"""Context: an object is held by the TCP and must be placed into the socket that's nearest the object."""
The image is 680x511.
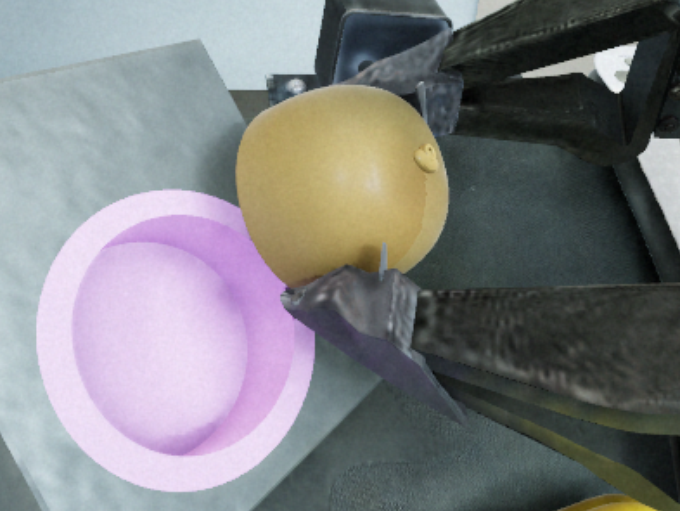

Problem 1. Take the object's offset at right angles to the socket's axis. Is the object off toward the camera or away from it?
away
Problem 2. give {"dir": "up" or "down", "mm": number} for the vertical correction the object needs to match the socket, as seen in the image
{"dir": "down", "mm": 13.2}
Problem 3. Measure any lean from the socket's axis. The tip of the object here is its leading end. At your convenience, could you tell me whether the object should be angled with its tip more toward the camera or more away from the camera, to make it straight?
Away
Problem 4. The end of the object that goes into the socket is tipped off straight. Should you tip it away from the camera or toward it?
away
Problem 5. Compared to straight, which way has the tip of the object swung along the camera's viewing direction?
Toward the camera
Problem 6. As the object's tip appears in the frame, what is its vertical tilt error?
Tip tilted up
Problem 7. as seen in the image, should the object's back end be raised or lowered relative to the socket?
it should be raised.
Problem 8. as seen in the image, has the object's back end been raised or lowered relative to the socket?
it's been lowered.
